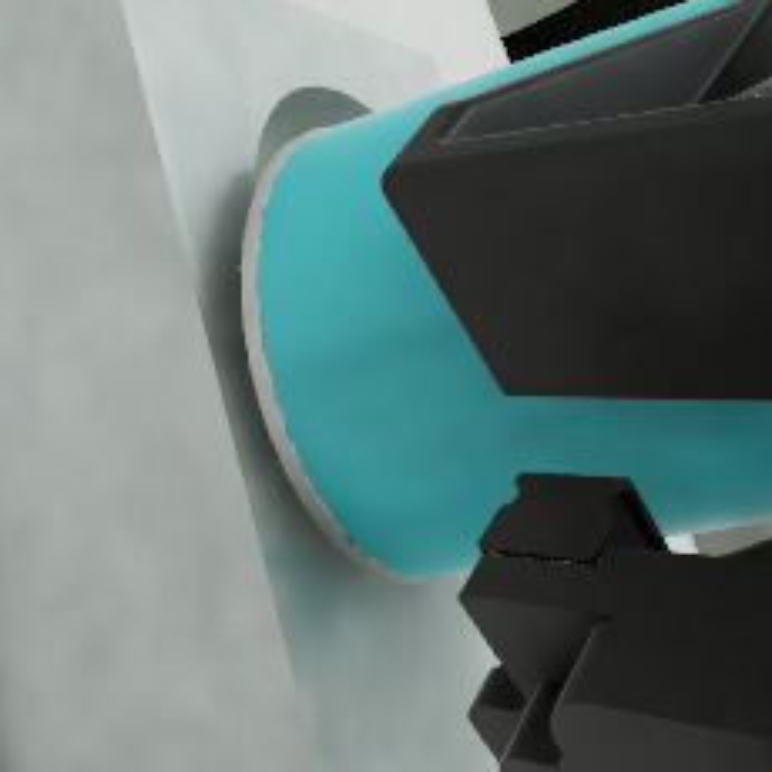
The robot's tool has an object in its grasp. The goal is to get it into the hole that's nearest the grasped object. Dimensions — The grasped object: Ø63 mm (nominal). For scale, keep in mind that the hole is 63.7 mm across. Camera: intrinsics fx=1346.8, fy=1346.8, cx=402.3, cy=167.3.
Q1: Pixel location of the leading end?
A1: (380, 348)
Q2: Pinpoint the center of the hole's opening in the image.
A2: (389, 278)
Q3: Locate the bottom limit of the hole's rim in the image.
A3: (470, 475)
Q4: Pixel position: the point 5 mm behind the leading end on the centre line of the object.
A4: (411, 340)
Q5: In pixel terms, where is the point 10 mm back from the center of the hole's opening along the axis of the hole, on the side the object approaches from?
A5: (444, 254)
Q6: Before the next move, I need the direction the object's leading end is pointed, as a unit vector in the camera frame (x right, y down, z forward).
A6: [-0.85, 0.28, 0.45]
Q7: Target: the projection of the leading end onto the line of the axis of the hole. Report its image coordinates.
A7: (409, 269)
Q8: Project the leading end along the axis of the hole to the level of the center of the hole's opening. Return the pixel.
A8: (358, 357)
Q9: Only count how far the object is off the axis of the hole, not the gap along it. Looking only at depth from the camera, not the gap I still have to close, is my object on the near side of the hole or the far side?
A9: It's on the near side.
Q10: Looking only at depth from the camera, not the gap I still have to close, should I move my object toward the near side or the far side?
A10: Toward the far side.
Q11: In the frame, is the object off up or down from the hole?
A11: down
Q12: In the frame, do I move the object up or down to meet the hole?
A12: up
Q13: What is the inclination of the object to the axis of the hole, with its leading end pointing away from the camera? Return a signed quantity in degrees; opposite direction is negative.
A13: +1
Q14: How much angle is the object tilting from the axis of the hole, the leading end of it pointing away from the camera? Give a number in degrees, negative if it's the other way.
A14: +1
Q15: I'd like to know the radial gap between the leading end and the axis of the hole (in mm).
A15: 20 mm
